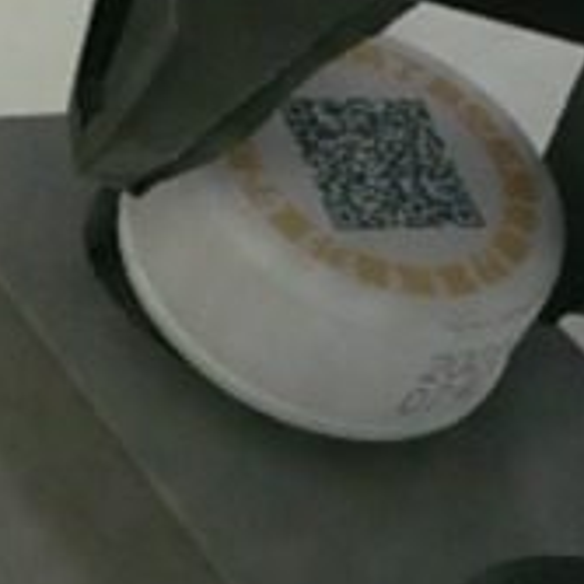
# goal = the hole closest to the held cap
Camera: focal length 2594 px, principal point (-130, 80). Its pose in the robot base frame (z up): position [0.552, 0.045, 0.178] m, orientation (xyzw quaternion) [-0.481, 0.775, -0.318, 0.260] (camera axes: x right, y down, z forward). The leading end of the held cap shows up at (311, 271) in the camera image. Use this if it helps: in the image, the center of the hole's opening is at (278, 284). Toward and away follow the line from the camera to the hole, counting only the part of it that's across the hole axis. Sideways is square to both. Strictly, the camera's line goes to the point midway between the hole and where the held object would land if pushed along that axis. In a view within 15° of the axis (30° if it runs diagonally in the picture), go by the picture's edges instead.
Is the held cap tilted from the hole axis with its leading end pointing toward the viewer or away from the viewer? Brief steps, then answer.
Leading end at (311, 271)
10 mm back along its center line: (365, 185)
If it were straight, that would be at (362, 164)
The difference has a component of 14.5 px toward the viewer
At about 6.6 px/mm, that's 14.5 / 6.6 = 2.2 mm
Its rear end leans asin(2.2 / 10) = 13° that way, so its leading end points away from the viewer
So: Away

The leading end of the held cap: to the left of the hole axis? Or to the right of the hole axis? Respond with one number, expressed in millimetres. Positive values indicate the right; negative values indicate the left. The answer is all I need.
1.9

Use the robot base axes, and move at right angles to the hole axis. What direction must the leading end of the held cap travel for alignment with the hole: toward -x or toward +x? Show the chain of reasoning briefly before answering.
Move to the right ≈ -1.9 mm, along [-0.73, -0.63, -0.28]
Move away from the viewer ≈ 3.7 mm, along [0.69, -0.66, -0.29]
x: -1.9 × -0.73 + 3.7 × 0.69 = 3.9 mm
So: +x

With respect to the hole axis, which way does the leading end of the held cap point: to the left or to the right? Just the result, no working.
Left

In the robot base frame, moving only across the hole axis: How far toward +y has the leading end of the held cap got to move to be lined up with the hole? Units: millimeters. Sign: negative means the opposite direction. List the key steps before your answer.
Move to the right ≈ -1.9 mm, along [-0.73, -0.63, -0.28]
Move away from the viewer ≈ 3.7 mm, along [0.69, -0.66, -0.29]
y: -1.9 × -0.63 + 3.7 × -0.66 = -1.2 mm
So: -1.2

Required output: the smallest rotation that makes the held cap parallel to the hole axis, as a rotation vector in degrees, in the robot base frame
[6, 11, 5]

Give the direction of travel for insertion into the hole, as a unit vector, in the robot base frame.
[0.00, 0.40, -0.91]

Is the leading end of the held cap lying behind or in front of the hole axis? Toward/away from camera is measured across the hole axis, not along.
In front

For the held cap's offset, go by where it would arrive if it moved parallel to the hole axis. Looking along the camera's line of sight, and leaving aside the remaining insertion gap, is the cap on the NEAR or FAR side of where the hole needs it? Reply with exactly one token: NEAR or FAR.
NEAR
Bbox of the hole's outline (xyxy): [83, 161, 471, 422]
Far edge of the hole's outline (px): (321, 194)
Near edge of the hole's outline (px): (228, 387)
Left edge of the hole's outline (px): (92, 197)
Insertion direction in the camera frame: [-0.28, 0.81, 0.51]
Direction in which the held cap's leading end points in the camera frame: [-0.27, 0.67, 0.69]
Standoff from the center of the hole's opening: 4.5 mm
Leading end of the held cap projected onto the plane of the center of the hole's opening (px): (290, 318)
